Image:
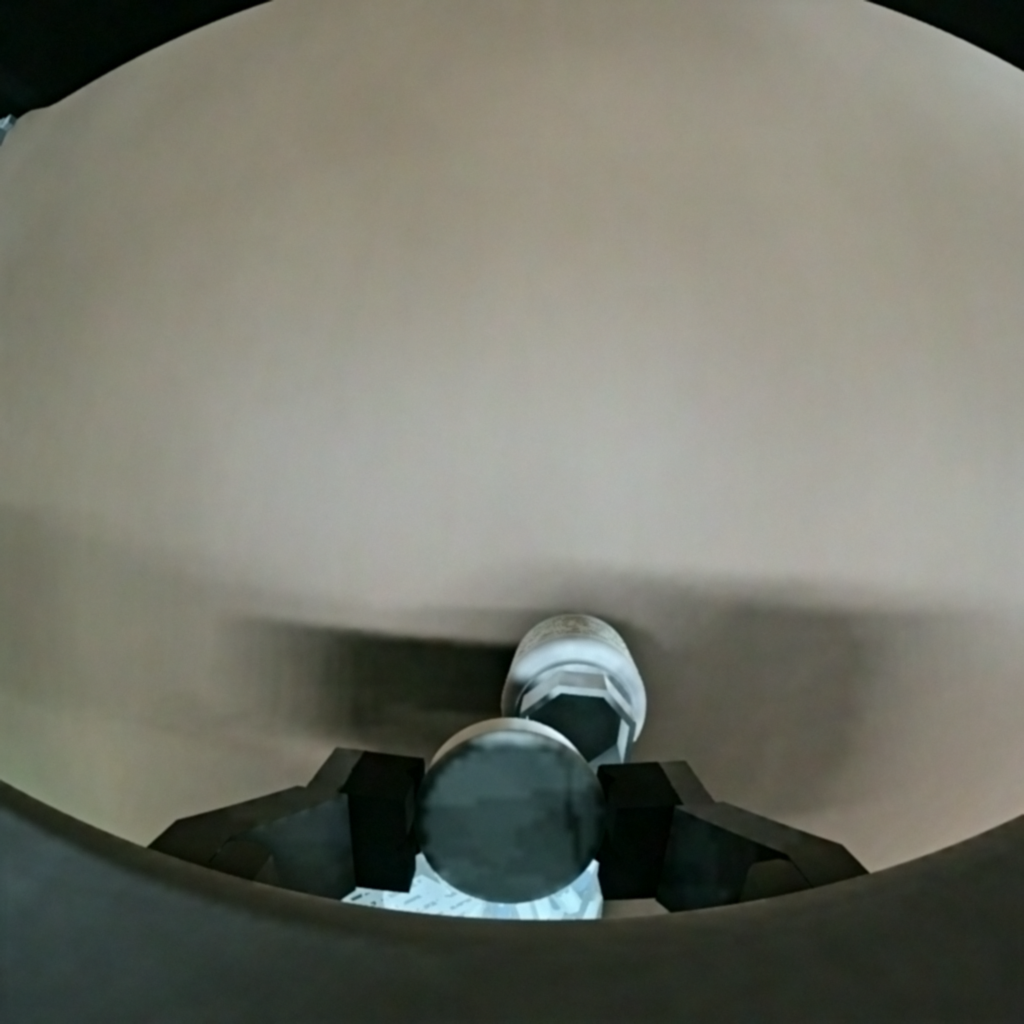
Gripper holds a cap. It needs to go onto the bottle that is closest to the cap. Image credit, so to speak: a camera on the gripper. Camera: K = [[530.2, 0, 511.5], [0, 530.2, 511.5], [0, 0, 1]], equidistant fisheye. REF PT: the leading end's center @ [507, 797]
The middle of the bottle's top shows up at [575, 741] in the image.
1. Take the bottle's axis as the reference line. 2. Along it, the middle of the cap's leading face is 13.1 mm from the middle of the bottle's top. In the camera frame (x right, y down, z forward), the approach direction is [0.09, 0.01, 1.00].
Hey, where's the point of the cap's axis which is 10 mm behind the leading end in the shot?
[510, 815]

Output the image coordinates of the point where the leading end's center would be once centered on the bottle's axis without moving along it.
[576, 772]

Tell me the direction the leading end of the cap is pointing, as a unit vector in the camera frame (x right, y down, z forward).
[-0.04, 0.24, 0.97]

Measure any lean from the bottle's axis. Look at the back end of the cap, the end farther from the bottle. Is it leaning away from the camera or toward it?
Toward it

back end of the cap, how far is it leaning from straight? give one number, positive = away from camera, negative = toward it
-14°

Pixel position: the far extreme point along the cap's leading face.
[503, 871]

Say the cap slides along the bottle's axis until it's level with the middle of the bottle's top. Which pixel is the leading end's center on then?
[514, 765]

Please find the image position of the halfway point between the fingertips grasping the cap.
[509, 794]

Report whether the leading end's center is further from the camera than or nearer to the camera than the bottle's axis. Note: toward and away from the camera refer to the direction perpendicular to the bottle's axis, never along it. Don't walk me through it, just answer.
Further

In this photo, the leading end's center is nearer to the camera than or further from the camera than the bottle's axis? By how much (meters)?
Further, 0.006 m

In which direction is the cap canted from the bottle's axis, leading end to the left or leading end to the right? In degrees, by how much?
Left, 7°

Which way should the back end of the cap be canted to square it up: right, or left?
It should be canted left.
